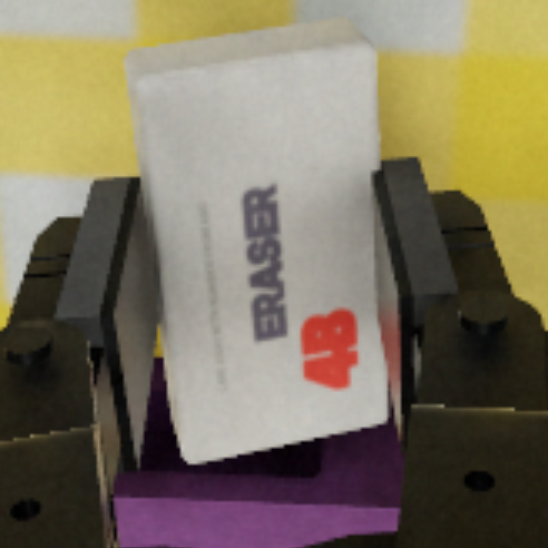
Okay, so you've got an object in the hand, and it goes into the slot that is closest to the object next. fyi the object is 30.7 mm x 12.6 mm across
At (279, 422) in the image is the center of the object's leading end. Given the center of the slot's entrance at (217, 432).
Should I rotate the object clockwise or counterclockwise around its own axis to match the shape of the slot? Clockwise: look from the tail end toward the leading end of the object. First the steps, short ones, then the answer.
Across its leading end, its midline runs from (177, 444) to (378, 401)
Matched to the slot, that would run from (177, 422) to (383, 422)
So it's rolled about 19° counterclockwise
Answer: Clockwise
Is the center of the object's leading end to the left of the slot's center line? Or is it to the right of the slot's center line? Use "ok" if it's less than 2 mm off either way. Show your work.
Leading end at (279, 422), slot at (217, 432)
Gap along the axis ≈ 5.5 mm
Pushed straight in, it lands at (281, 441)
Its miss has a component of 62.1 px right
Scale that way ≈ 6.58 px/mm
Offset = 62.1 / 6.58 = 9.4 mm
Answer: Right
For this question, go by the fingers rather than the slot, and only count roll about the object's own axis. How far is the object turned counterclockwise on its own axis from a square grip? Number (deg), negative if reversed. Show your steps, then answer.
Across its leading end, its midline runs from (177, 444) to (378, 401)
Square in the fingers, that would run from (176, 429) to (383, 415)
So it's rolled about 13° counterclockwise
Answer: 13
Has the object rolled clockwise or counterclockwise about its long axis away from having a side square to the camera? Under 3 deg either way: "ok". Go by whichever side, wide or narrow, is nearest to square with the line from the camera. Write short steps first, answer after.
Across its leading end, its midline runs from (177, 444) to (378, 401)
Square to the camera, that would run from (176, 431) to (382, 413)
So it's rolled about 11° counterclockwise
Answer: Counterclockwise
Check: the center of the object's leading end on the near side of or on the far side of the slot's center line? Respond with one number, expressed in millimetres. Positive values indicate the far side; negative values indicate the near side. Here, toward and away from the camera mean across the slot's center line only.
-3.0
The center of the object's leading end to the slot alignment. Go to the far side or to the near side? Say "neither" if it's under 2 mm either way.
Far side
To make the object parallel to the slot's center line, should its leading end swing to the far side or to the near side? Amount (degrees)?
Far side, 22 deg
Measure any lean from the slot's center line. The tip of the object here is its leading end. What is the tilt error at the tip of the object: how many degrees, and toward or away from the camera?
22° toward the camera
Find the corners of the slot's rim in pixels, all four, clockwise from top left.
(120, 388), (324, 395), (321, 478), (106, 469)
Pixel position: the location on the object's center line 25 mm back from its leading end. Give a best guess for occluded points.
(267, 277)
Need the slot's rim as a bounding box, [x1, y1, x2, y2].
[106, 388, 324, 478]
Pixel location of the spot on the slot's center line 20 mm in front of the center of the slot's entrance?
(205, 359)
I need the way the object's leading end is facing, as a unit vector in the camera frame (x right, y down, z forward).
[0.07, 0.89, 0.44]
